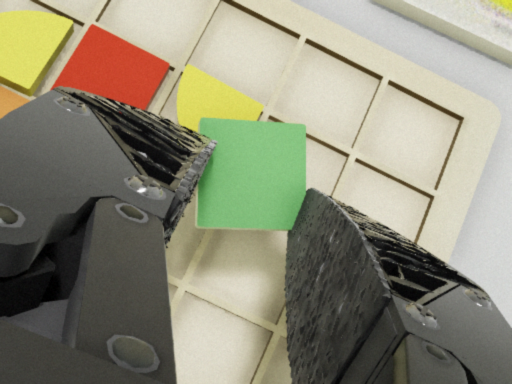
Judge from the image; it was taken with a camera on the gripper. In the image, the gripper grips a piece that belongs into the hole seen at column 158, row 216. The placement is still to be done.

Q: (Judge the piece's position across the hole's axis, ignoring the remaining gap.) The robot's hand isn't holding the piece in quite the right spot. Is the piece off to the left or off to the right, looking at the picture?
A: It's off to the right.
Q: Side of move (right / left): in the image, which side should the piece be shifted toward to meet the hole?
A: Left
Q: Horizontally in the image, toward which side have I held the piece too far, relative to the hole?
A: The right.
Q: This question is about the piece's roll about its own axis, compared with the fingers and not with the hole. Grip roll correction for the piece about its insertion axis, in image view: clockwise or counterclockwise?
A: clockwise
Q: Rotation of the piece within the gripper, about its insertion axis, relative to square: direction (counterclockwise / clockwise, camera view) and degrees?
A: counterclockwise, 23°
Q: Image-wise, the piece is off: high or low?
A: High
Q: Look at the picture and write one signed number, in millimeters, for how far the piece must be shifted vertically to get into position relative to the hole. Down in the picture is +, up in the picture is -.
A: +4.8 mm
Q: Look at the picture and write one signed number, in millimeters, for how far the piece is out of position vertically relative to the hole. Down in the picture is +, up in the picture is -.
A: -4.8 mm
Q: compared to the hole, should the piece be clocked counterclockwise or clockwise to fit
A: clockwise
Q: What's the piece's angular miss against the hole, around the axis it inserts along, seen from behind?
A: 24 degrees counterclockwise
